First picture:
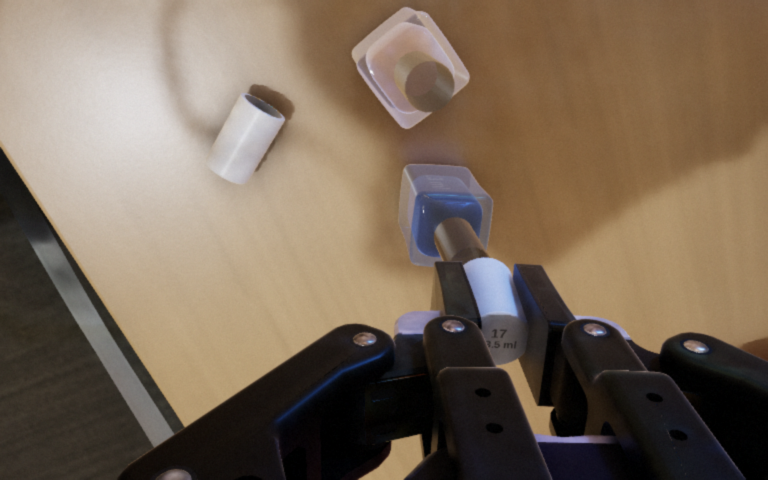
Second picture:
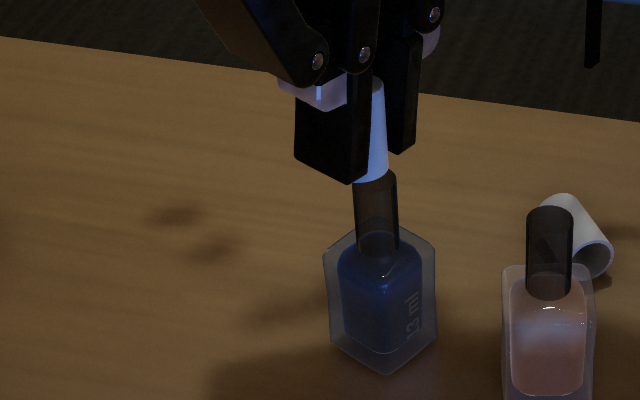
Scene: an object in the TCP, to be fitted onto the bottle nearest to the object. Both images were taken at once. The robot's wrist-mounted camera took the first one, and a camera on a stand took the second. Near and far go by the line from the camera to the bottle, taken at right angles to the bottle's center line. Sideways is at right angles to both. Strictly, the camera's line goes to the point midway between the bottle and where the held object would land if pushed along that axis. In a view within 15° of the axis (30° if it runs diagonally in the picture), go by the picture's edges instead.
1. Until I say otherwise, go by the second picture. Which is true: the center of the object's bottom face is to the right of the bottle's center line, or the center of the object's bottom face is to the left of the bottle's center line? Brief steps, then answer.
Leading end at (359, 168), bottle at (373, 179)
Gap along the axis ≈ 4.6 mm
Pushed straight on, it lands at (360, 180)
Its miss has a component of 13.7 px to the left
Scale that way ≈ 3.4 px/mm
Offset = 13.7 / 3.4 = 4.0 mm
Answer: Left
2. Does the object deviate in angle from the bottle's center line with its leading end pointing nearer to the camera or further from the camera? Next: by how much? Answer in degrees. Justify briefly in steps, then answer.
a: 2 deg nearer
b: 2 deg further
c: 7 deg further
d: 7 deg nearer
Leading end at (359, 168)
10 mm back along its center line: (357, 138)
If it were straight, that would be at (357, 140)
The difference has a component of 2.5 px further from the camera
At about 2.04 px/mm, that's 2.5 / 2.04 = 1.2 mm
Its back end leans asin(1.2 / 10) = 7° that way, so its leading end points nearer to the camera
Answer: d
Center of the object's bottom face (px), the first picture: (482, 283)
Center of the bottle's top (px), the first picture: (470, 267)
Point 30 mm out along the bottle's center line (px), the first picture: (497, 319)
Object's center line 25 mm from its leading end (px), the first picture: (496, 334)
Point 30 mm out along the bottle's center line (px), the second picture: (368, 95)
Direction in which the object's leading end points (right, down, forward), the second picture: [0.07, 0.85, 0.52]
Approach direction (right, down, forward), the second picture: [0.08, 0.78, 0.62]
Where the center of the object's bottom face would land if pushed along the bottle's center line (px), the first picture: (478, 276)
